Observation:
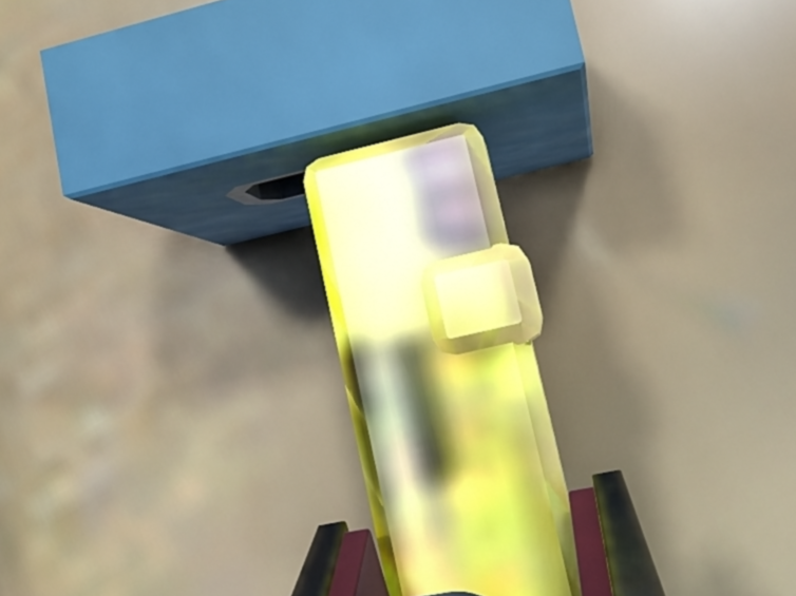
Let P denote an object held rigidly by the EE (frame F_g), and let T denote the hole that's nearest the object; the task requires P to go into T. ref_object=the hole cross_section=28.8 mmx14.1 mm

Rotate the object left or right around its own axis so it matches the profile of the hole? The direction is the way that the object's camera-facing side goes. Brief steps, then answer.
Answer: Across its leading end, its midline runs from (307, 166) to (476, 123)
Matched to the hole, that would run from (308, 166) to (476, 122)
So it's rolled about 2° right
Answer: left
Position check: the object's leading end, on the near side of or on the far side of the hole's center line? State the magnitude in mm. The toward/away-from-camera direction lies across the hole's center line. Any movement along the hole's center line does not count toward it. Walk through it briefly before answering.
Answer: Leading end at (391, 145), hole at (341, 174)
Gap along the axis ≈ 2.3 mm
Pushed straight in, it lands at (388, 128)
Its miss has a component of 35.1 px to the near side
Scale that way ≈ 1.67 px/mm
Offset = 35.1 / 1.67 = 21.0 mm
Answer: near side, 21.0 mm
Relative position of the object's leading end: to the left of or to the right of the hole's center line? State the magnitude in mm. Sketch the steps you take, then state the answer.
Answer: Leading end at (391, 145), hole at (341, 174)
Gap along the axis ≈ 2.3 mm
Pushed straight in, it lands at (388, 128)
Its miss has a component of 54.8 px right
Scale that way ≈ 6.96 px/mm
Offset = 54.8 / 6.96 = 7.9 mm
Answer: right, 7.9 mm
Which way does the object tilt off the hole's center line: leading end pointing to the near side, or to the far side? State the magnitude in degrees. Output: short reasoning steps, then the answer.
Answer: Leading end at (391, 145)
50 mm back along its center line: (474, 521)
If it were straight, that would be at (470, 521)
The difference has a component of 0.5 px to the near side
At about 0.96 px/mm, that's 0.5 / 0.96 = 0.5 mm
Its back end leans asin(0.5 / 50) = 1° that way, so its leading end points to the far side
Answer: far side, 1 degree
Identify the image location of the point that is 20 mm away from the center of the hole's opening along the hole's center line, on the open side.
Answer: (366, 301)
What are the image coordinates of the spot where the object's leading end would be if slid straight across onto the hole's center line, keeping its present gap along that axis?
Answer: (344, 188)
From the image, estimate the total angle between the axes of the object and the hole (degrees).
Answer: 1 degree
